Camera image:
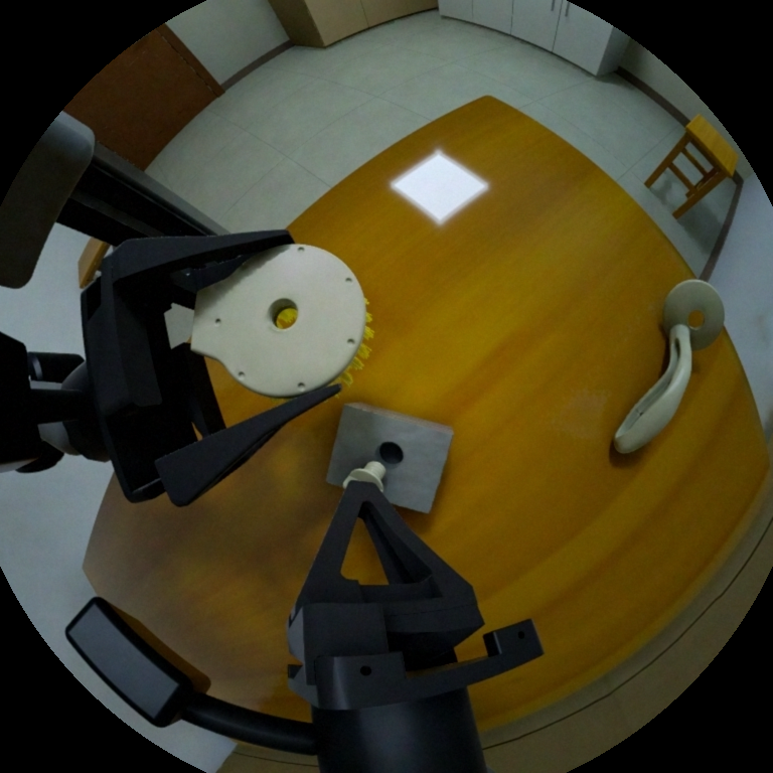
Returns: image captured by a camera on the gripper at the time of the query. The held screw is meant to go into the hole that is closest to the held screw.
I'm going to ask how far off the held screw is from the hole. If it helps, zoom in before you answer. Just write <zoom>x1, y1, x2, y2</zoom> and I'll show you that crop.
<zoom>320, 400, 430, 510</zoom>
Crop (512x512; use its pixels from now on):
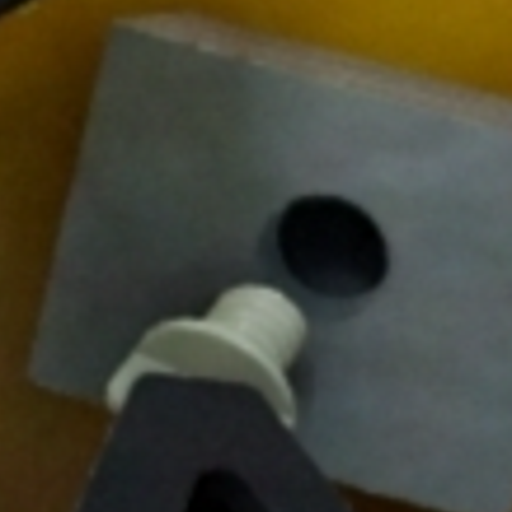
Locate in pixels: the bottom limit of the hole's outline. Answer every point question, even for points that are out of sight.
(321, 323)
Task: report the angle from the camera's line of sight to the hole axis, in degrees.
16 degrees
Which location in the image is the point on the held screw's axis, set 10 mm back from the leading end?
(231, 366)
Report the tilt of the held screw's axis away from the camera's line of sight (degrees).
44 degrees
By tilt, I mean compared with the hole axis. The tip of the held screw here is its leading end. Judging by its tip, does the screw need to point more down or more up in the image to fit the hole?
down
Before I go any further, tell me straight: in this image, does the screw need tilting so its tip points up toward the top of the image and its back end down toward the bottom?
No
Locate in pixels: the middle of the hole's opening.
(321, 259)
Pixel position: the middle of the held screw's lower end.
(265, 318)
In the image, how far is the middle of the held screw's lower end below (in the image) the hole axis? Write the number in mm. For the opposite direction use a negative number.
+6.5
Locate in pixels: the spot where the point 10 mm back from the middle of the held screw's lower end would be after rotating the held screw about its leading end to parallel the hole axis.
(247, 339)
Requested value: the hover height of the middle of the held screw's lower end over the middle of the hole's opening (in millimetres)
6.5 mm
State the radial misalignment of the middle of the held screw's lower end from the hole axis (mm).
8.7 mm
